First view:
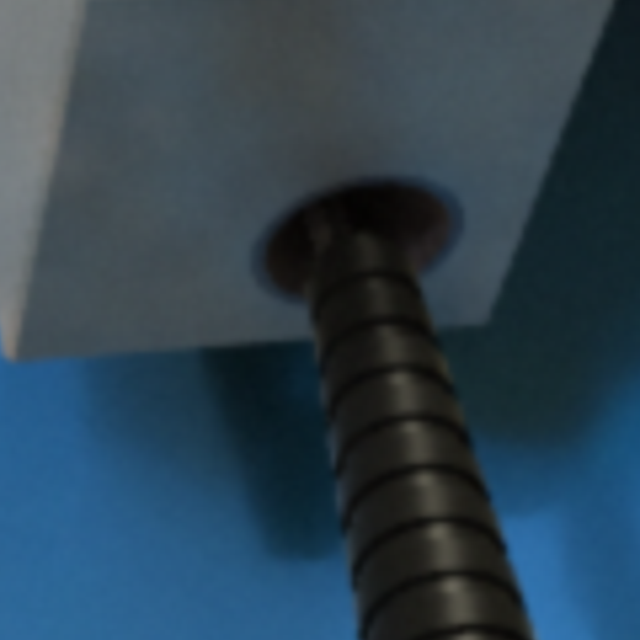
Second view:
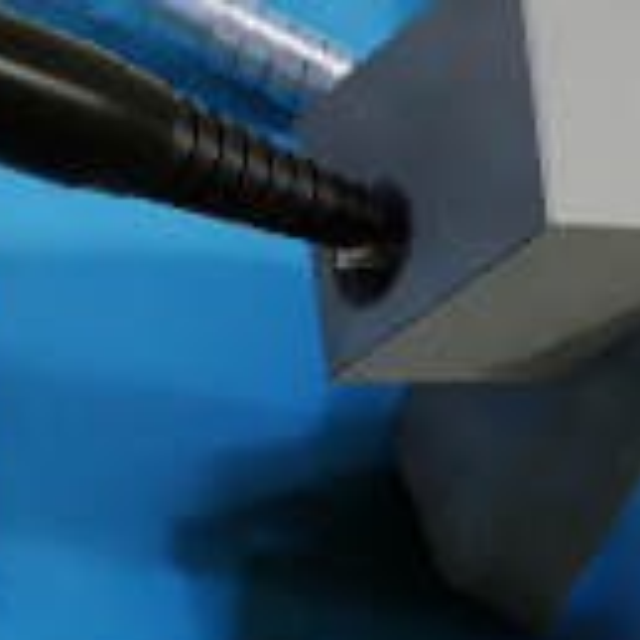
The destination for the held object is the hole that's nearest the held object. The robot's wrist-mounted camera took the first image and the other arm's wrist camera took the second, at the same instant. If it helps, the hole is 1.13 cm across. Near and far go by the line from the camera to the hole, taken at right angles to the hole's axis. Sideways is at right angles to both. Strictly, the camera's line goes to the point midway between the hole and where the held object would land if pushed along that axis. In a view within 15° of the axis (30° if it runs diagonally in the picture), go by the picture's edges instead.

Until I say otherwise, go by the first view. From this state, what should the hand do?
Tilt the held object's rear end 12° away from the viewer, pivoting on its leading end. Shift the held object 2.6 mm away from the viewer. Then guide it straight in.
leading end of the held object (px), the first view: (356, 264)
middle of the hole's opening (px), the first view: (357, 242)
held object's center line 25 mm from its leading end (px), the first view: (432, 584)
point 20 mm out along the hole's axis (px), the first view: (441, 528)
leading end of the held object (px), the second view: (363, 223)
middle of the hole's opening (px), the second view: (372, 246)
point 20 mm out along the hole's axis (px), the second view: (229, 243)
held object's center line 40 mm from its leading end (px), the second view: (109, 129)
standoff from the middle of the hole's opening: 3.1 mm
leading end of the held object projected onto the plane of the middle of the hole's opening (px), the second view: (385, 223)
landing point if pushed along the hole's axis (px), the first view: (344, 220)
